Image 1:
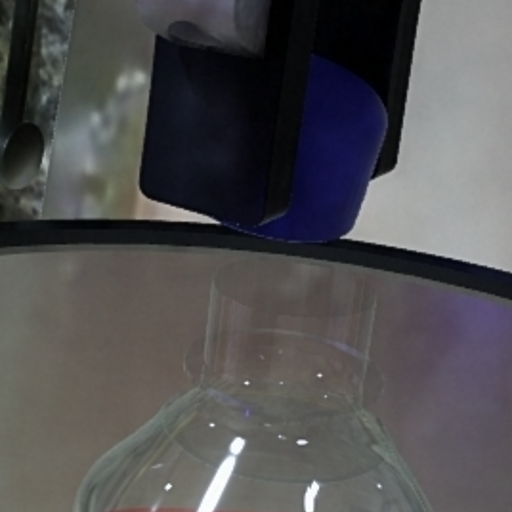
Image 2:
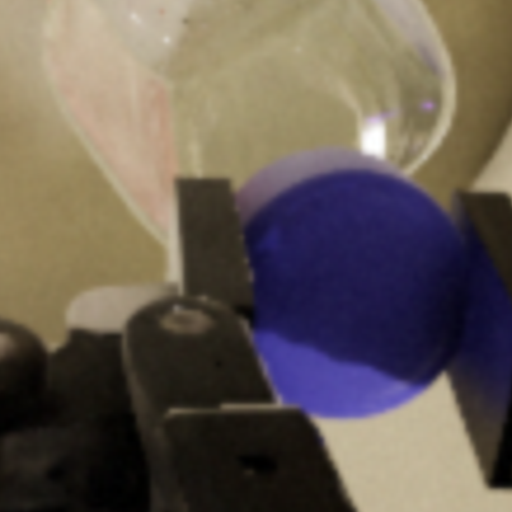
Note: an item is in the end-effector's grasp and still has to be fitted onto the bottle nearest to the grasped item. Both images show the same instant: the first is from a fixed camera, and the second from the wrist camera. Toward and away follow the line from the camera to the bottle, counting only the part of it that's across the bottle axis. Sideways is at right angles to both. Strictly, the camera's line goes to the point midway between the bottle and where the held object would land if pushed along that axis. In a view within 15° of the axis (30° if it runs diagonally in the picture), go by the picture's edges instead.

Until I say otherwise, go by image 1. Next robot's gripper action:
Tilt the item's back end 11 degrees to the left and 5 degrees further from the camera, pivoting on its leading end. Move the item 0.0075 m to the right. Then push it straight on.
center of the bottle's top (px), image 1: (294, 286)
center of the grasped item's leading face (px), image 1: (256, 193)
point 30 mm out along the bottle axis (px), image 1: (318, 100)
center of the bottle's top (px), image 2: (290, 176)
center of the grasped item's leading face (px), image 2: (327, 266)
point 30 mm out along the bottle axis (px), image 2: (324, 270)
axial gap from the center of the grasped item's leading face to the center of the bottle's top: 0.0144 m
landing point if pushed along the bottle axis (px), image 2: (311, 222)
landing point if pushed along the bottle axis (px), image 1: (245, 281)
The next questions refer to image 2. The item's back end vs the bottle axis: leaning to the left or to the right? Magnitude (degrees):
right, 4 degrees
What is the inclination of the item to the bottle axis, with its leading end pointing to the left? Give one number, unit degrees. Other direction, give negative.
4
